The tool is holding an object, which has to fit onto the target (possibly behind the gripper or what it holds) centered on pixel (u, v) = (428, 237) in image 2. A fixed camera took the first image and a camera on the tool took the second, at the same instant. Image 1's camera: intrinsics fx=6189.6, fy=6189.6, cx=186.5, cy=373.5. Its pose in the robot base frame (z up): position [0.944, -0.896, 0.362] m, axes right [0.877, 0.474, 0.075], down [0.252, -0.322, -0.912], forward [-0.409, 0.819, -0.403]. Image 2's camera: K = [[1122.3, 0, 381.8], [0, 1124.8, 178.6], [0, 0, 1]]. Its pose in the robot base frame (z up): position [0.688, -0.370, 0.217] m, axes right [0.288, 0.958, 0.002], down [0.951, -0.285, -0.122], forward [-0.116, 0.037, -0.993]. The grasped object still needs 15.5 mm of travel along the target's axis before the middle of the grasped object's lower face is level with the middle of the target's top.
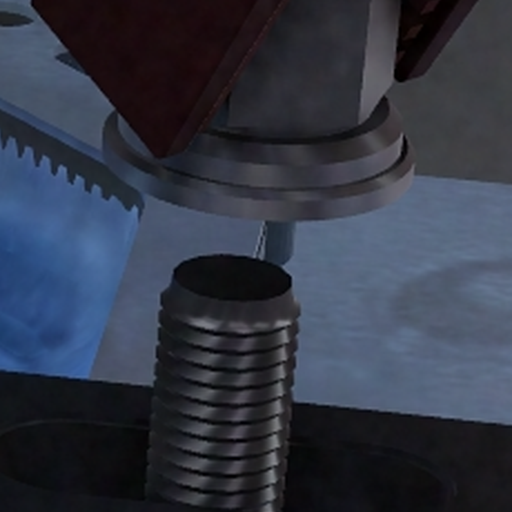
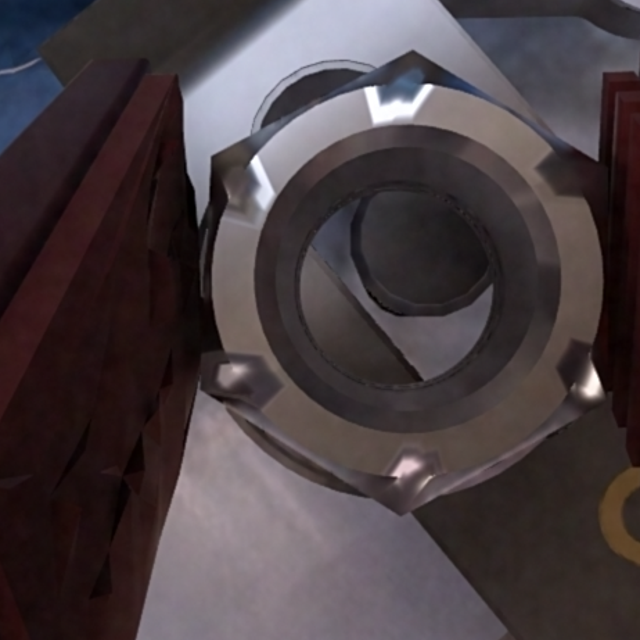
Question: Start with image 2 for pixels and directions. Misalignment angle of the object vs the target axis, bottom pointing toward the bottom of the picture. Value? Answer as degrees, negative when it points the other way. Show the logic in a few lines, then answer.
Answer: Bottom at (396, 287)
20 mm back along its center line: (404, 279)
If it were straight, that would be at (401, 278)
The difference has a component of 0.8 px toward the bottom of the picture
At about 16.44 px/mm, that's 0.8 / 16.44 = 0.0 mm
Its top leans asin(0.0 / 20) = 0° that way
=> 0
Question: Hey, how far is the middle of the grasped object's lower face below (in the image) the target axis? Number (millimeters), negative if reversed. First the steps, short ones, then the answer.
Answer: Bottom at (396, 287), target at (428, 237)
Gap along the axis ≈ 15.5 mm
Pushed straight on, it lands at (394, 291)
Its miss has a component of 54.1 px toward the bottom of the picture
Scale that way ≈ 10.82 px/mm
Offset = 54.1 / 10.82 = 5.0 mm
=> +5.0
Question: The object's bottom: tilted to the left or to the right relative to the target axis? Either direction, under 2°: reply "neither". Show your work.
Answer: Bottom at (396, 287)
20 mm back along its center line: (404, 279)
If it were straight, that would be at (401, 278)
The difference has a component of 3.6 px to the right
At about 16.35 px/mm, that's 3.6 / 16.35 = 0.2 mm
Its top leans asin(0.2 / 20) = 1° that way, so its bottom points to the left
=> neither
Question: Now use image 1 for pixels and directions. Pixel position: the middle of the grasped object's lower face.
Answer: (257, 161)
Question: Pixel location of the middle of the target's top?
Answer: (232, 277)
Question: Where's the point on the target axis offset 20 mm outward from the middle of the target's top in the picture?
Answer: (247, 98)
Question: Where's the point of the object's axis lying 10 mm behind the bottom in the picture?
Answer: (266, 70)
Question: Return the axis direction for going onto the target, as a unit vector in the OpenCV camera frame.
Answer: [-0.07, 0.91, 0.40]
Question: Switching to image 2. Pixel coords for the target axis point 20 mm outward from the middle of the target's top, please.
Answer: (439, 218)
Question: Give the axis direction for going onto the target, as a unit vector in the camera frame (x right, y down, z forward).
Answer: [0.00, 0.12, 0.99]
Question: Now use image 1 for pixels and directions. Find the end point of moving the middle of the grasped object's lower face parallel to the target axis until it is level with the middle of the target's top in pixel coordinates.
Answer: (245, 300)
